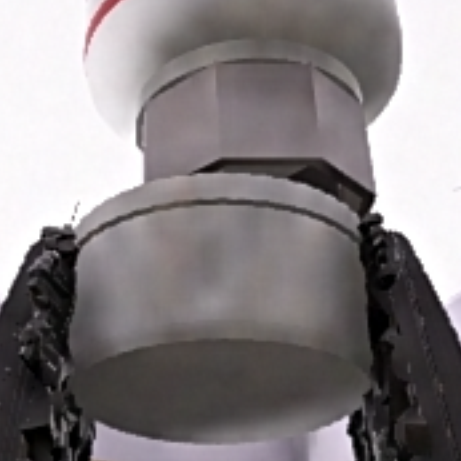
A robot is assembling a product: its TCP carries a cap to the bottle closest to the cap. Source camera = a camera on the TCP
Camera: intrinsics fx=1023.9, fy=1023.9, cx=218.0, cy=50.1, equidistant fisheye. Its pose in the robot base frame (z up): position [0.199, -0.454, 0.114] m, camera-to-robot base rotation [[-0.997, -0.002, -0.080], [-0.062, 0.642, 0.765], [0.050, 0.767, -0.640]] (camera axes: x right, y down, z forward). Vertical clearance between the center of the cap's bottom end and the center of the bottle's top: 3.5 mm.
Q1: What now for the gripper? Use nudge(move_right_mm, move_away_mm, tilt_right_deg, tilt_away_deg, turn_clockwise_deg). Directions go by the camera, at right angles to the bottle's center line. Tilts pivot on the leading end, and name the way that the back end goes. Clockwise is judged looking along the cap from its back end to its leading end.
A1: nudge(4.1, 0.1, 2, 0, 0)

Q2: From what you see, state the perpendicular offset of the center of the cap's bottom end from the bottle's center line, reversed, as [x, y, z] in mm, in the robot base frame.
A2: [-4.1, -0.3, 0.0]

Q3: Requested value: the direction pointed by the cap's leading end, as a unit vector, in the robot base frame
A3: [-0.04, 0.00, -1.00]

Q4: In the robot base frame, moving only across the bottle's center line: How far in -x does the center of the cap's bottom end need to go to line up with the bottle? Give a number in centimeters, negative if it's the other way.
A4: 0.4
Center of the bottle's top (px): x=257, y=221
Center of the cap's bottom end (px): x=218, y=253
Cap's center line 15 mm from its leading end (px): x=221, y=395
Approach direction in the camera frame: [-0.05, -0.77, 0.64]
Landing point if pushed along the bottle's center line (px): x=216, y=223
